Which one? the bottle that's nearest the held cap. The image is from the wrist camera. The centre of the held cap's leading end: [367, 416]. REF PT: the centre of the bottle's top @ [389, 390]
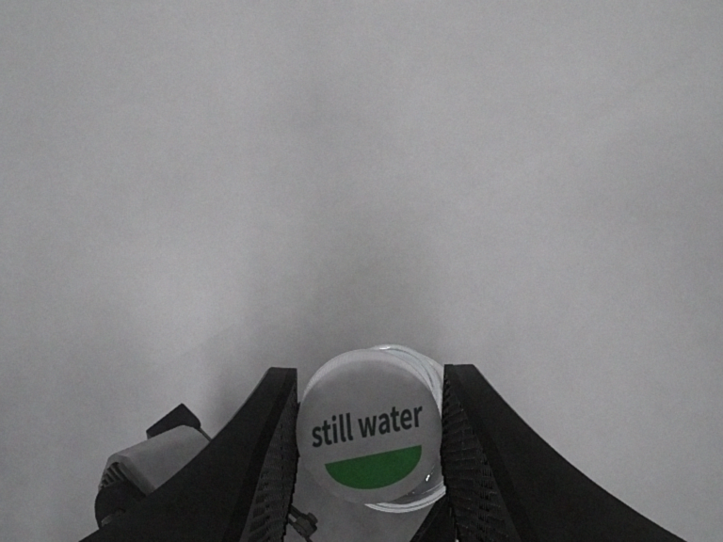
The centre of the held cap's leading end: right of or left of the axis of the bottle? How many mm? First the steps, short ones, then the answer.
Leading end at [367, 416], bottle at [389, 390]
Gap along the axis ≈ 15.2 mm
Pushed straight on, it lands at [371, 425]
Its miss has a component of 18.4 px left
Scale that way ≈ 3.87 px/mm
Offset = 18.4 / 3.87 = 4.8 mm
So: Left, 4.8 mm
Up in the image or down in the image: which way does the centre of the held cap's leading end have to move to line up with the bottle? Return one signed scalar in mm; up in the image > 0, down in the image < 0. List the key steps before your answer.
Leading end at [367, 416], bottle at [389, 390]
Gap along the axis ≈ 15.2 mm
Pushed straight on, it lands at [371, 425]
Its miss has a component of 34.8 px down in the image
Scale that way ≈ 3.94 px/mm
Offset = 34.8 / 3.94 = 8.8 mm
So: 8.8
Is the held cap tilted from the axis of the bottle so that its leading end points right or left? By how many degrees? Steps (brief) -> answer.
Leading end at [367, 416]
10 mm back along its center line: [369, 430]
If it were straight, that would be at [364, 409]
The difference has a component of 3.9 px right
At about 4.7 px/mm, that's 3.9 / 4.7 = 0.8 mm
Its rear end leans asin(0.8 / 10) = 5° that way, so its leading end points left
So: Left, 5°
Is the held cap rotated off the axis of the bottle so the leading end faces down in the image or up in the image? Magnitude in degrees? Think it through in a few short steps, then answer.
Leading end at [367, 416]
10 mm back along its center line: [369, 430]
If it were straight, that would be at [364, 409]
The difference has a component of 20.9 px down in the image
At about 4.83 px/mm, that's 20.9 / 4.83 = 4.3 mm
Its rear end leans asin(4.3 / 10) = 25° that way, so its leading end points up in the image
So: Up, 25°
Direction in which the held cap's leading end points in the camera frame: [-0.02, -0.04, 1.00]
